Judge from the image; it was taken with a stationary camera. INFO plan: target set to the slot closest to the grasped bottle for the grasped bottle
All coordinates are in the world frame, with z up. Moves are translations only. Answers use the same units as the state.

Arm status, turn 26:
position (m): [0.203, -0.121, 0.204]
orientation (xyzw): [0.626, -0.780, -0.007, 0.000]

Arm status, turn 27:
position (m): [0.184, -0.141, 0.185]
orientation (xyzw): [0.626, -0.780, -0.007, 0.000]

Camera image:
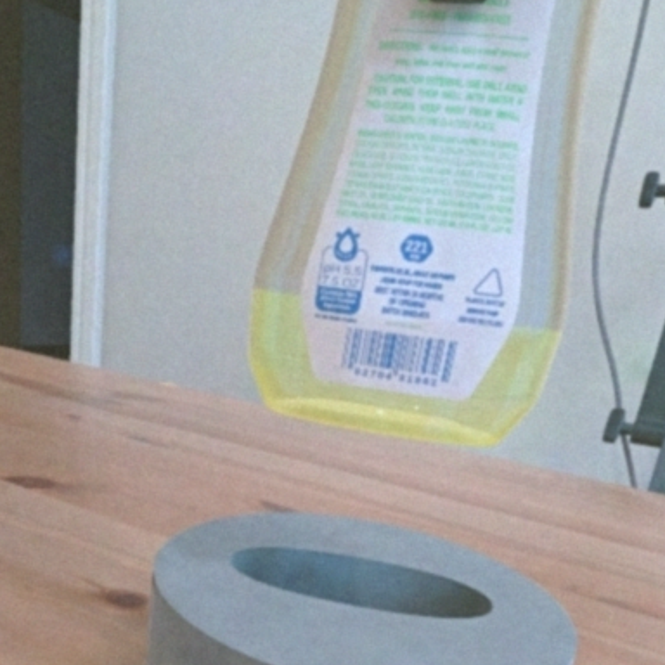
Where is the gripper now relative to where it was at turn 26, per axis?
[-0.019, -0.020, -0.019]
